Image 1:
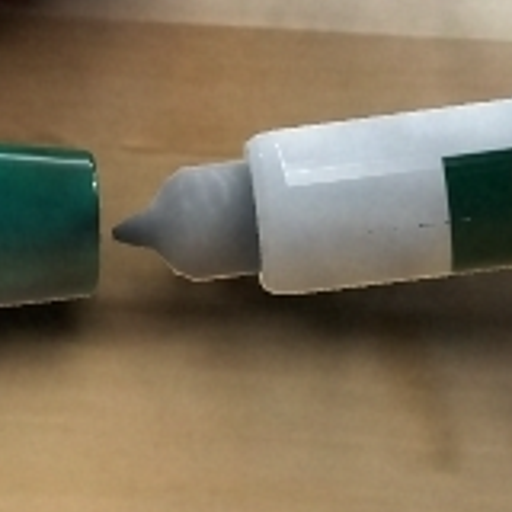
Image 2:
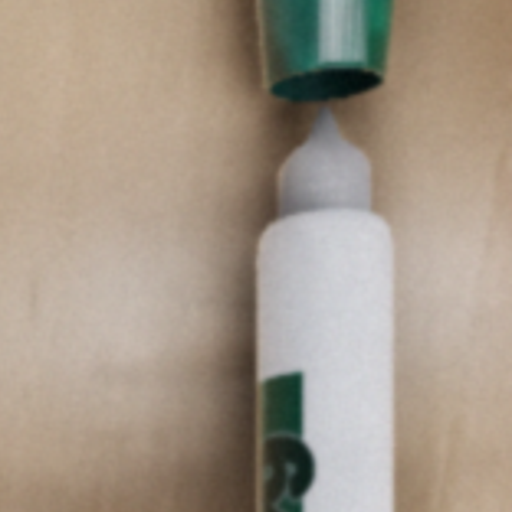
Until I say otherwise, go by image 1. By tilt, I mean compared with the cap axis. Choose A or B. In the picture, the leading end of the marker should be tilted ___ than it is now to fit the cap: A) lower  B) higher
B
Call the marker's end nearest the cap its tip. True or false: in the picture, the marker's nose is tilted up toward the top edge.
False
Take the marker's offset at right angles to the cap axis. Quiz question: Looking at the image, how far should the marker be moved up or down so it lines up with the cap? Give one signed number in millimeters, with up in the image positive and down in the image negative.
+1.3 mm
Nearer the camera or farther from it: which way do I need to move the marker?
Nearer the camera.
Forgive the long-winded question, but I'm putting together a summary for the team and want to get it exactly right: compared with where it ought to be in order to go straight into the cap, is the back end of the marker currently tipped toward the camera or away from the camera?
Toward
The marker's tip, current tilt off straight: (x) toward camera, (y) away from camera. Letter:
y
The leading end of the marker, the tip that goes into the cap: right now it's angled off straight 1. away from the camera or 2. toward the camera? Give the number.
1
